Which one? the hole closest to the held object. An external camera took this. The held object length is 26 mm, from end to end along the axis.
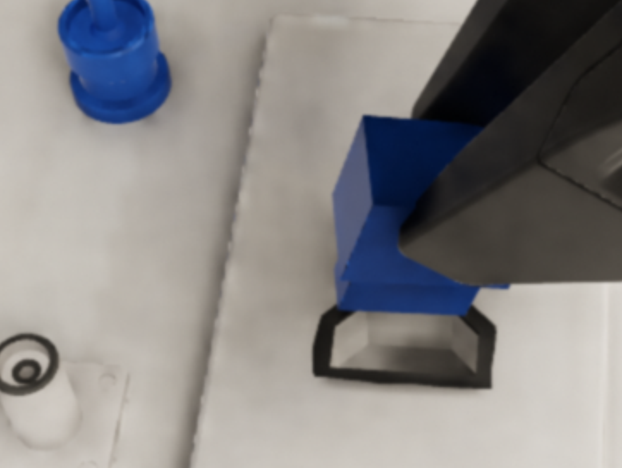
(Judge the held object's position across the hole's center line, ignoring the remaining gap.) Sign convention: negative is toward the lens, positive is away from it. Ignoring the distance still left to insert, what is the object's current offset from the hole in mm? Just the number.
4.1

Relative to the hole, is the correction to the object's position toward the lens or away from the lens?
Toward the lens

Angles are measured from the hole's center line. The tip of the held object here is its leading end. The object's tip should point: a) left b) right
b

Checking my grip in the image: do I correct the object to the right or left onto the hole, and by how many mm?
Right, 0.7 mm

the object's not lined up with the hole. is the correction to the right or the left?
to the right
